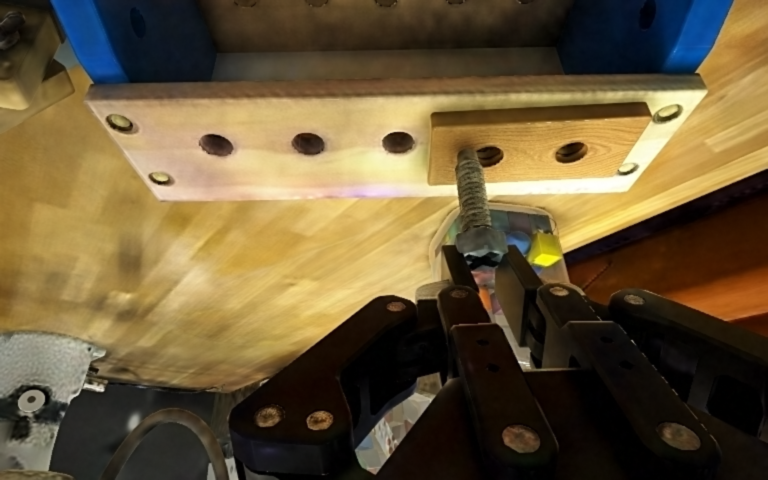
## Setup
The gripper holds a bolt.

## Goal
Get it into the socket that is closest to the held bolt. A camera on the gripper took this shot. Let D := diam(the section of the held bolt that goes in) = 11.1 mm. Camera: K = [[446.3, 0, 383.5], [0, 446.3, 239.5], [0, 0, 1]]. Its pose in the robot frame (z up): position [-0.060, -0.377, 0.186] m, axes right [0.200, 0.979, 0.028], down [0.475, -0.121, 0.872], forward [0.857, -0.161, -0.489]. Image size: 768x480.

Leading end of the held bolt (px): (466, 154)
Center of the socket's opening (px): (487, 157)
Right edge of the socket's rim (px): (503, 154)
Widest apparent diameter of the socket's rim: 32 px
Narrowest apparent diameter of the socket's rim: 19 px
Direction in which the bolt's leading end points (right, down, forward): [-0.01, -0.87, 0.49]
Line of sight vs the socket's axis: 51.9°
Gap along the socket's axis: 1.9 mm
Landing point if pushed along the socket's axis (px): (466, 150)

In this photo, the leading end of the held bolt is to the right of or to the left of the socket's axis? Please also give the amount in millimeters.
Left, 8.3 mm

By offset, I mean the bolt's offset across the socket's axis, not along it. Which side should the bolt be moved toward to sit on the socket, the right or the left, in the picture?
right

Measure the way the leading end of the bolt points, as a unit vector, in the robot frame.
[0.00, 0.01, -1.00]

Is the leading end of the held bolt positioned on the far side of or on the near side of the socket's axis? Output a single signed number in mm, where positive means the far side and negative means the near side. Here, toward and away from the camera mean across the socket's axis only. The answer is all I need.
-7.4

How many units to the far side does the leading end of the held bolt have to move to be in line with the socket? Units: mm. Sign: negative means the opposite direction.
+7.4

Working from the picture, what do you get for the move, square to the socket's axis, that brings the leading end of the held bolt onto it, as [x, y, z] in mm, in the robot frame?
[6.7, 8.9, 0.0]

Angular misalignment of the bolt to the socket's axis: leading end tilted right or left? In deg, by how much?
Right, 0.8°

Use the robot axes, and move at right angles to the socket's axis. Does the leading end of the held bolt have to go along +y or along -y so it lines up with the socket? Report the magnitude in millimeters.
+y, 8.9 mm
